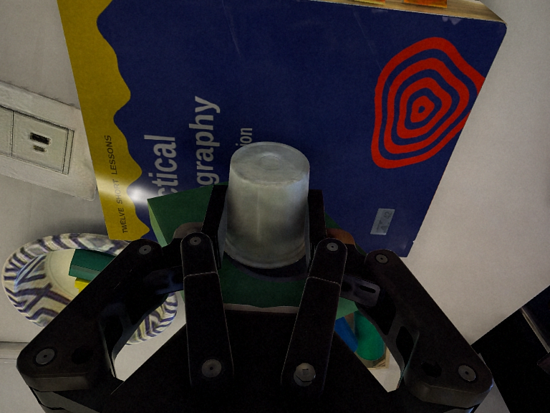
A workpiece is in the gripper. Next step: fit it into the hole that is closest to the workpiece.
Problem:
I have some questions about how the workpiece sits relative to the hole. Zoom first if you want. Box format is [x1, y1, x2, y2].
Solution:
[170, 110, 380, 320]
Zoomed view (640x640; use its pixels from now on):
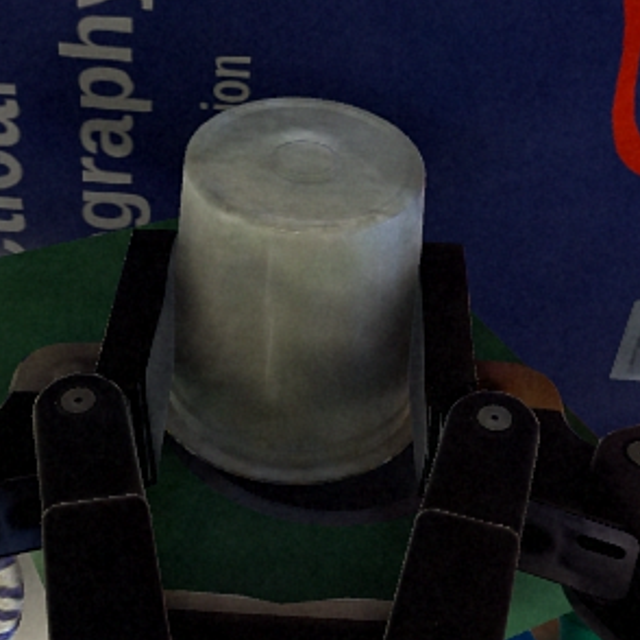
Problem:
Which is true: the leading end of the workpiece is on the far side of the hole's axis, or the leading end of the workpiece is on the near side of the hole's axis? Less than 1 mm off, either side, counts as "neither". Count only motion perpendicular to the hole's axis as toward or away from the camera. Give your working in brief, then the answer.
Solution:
Leading end at [290, 374], hole at [325, 400]
Gap along the axis ≈ 1.8 mm
Pushed straight in, it lands at [289, 382]
Its miss has a component of 15.1 px to the far side
Scale that way ≈ 3.78 px/mm
Offset = 15.1 / 3.78 = 4.0 mm
So: far side
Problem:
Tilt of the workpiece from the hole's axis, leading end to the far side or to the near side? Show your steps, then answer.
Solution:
If it were straight, the workpiece would be seen about 50° from end-on
It's seen about 46° from end-on
Its tail end leans 50 - 46 = 4° to the near side, so its leading end points to the far side
So: far side
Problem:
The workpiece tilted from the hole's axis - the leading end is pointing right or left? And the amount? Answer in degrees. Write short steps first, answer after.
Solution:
Leading end at [290, 374]
30 mm back along its center line: [300, 238]
If it were straight, that would be at [300, 232]
The difference has a component of 1.3 px right
At about 6.24 px/mm, that's 1.3 / 6.24 = 0.2 mm
Its tail end leans asin(0.2 / 30) = 0° that way
So: 0°
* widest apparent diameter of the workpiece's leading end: 286 px
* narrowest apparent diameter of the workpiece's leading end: 201 px
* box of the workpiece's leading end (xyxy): [147, 283, 431, 485]
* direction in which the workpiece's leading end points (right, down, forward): [-0.07, 0.76, 0.64]
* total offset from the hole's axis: 7.6 mm
